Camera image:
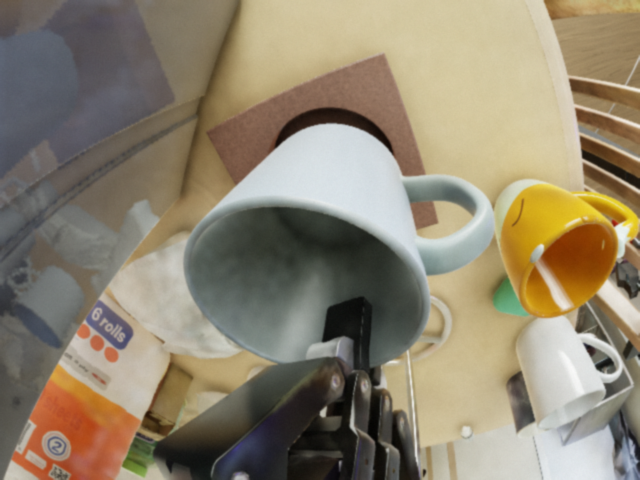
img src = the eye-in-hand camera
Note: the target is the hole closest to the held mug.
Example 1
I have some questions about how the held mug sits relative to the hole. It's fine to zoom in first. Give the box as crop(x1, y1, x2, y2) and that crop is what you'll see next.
crop(190, 60, 520, 390)
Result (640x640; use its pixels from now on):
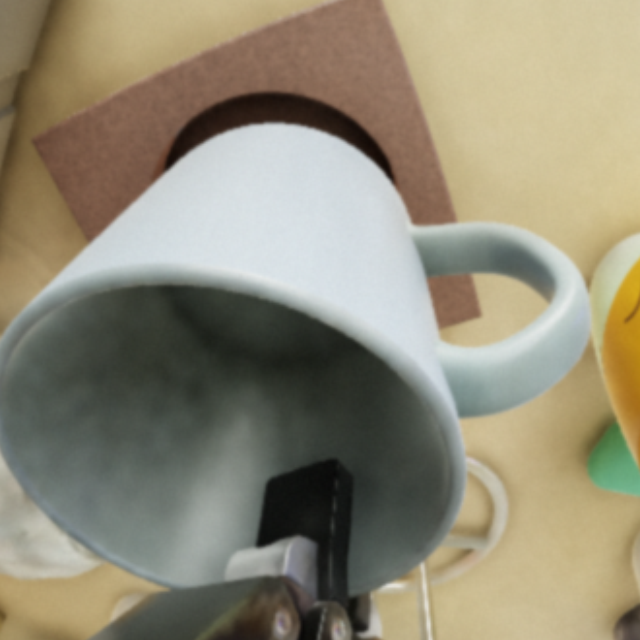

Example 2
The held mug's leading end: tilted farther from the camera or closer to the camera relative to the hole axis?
closer

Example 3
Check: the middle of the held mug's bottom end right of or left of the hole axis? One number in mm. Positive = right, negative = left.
3.9

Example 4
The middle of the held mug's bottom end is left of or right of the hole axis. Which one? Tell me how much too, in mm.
3.9 mm right

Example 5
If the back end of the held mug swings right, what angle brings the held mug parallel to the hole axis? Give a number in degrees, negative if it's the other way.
4

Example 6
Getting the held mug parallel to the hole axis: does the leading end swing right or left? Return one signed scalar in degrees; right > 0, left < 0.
-4
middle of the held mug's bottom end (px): (280, 250)
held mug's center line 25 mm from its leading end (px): (267, 296)
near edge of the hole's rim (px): (295, 93)
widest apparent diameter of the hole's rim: 255 px
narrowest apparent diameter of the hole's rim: 235 px
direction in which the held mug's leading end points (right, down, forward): [0.18, -0.61, 0.77]
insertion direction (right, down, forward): [0.10, -0.55, 0.83]
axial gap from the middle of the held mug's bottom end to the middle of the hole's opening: 24.7 mm
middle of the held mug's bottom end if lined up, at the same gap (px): (267, 249)
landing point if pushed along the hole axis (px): (285, 220)
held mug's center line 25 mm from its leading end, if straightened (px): (274, 290)
